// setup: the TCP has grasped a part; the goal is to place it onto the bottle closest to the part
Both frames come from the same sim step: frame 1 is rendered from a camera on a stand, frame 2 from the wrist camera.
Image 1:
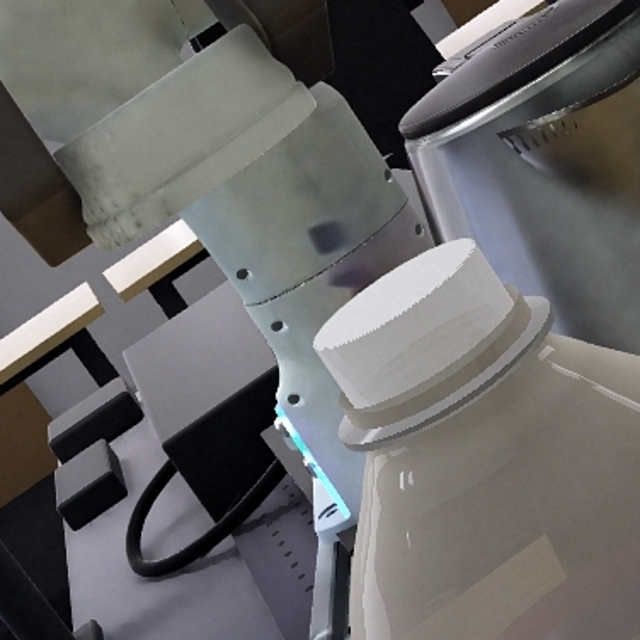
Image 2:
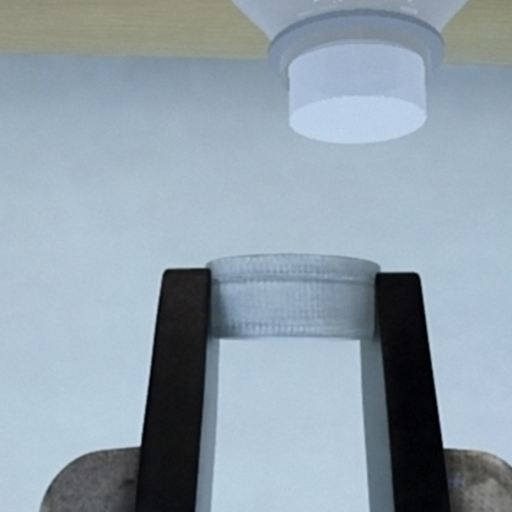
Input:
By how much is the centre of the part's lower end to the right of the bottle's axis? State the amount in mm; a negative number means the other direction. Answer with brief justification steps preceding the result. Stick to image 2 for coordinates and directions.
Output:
Leading end at (293, 266), bottle at (357, 122)
Gap along the axis ≈ 22.8 mm
Pushed straight on, it lands at (292, 131)
Its miss has a component of 64.7 px to the left
Scale that way ≈ 6.04 px/mm
Offset = 64.7 / 6.04 = 10.7 mm
Answer: -10.7
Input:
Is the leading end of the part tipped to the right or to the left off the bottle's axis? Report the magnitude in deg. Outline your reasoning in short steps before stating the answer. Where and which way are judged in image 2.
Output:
Leading end at (293, 266)
10 mm back along its center line: (292, 329)
If it were straight, that would be at (293, 329)
The difference has a component of 1.1 px to the left
At about 6.33 px/mm, that's 1.1 / 6.33 = 0.2 mm
Its back end leans asin(0.2 / 10) = 1° that way, so its leading end points to the right
Answer: right, 1 deg
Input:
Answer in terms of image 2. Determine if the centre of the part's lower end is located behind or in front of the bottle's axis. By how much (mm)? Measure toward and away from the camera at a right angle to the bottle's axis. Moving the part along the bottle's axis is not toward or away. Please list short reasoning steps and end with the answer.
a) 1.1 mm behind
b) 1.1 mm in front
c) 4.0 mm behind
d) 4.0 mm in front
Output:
Image 2: leading end at (293, 266), bottle at (357, 122)
Image 1: leading end at (210, 178), bottle at (392, 292)
Let g be the gap along the axis, d the offset away from image 2's camera, and s the offset to the right in image 2
s ≈ -10.7 mm
In image 2 it looks 22.6 mm out along the axis: 0.94 g + 0.35 d + 0.02 s = 22.6
In image 1 it looks 21.1 mm out along the axis: 0.98 g - 0.2 d + 0.04 s = 21.1
Solving: g = 22.8 mm, d = 4.0 mm
Answer: c
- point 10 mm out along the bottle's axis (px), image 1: (344, 220)
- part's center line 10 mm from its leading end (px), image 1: (155, 100)
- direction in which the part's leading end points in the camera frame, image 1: [0.55, 0.80, 0.22]
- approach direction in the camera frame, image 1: [0.54, 0.81, 0.20]
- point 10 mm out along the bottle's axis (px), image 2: (358, 181)
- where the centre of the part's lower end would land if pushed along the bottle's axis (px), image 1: (326, 349)
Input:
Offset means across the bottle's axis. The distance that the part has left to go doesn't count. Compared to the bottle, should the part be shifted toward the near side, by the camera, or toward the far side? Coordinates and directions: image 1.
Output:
Toward the far side, 5.8 mm.
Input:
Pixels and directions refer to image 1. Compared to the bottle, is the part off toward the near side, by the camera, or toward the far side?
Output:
Toward the near side, 5.8 mm.
